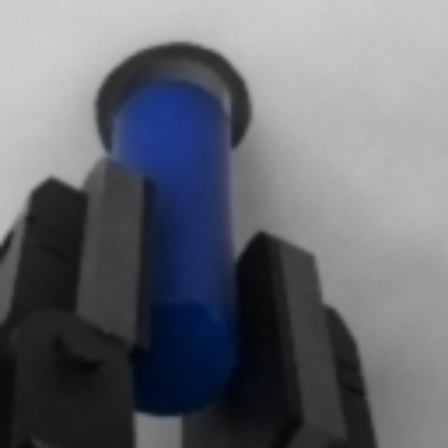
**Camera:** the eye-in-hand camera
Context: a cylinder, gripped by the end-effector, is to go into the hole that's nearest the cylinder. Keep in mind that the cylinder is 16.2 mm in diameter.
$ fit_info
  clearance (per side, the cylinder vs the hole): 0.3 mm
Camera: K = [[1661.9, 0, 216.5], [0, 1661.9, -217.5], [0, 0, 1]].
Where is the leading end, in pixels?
x=172, y=130
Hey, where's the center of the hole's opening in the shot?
x=172, y=113
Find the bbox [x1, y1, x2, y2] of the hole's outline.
[111, 58, 231, 166]
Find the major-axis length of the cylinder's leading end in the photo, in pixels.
117 px
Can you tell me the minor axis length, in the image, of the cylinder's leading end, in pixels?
102 px
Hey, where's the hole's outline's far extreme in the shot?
x=182, y=165
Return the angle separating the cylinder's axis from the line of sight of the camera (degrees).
31 degrees
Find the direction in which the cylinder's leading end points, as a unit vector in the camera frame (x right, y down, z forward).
[-0.01, -0.33, 0.94]
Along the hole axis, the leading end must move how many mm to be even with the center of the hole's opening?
4.0 mm
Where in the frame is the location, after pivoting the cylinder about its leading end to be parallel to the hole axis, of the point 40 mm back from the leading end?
x=207, y=299
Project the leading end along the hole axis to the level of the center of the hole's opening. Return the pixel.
x=169, y=116
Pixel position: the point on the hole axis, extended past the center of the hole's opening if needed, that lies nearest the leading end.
x=174, y=127
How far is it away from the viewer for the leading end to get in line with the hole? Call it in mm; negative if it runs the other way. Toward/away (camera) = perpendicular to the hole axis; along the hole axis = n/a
-0.4
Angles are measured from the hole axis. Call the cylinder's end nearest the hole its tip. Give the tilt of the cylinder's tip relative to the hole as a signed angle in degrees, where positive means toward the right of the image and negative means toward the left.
+7°
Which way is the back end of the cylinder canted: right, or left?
It's canted left.
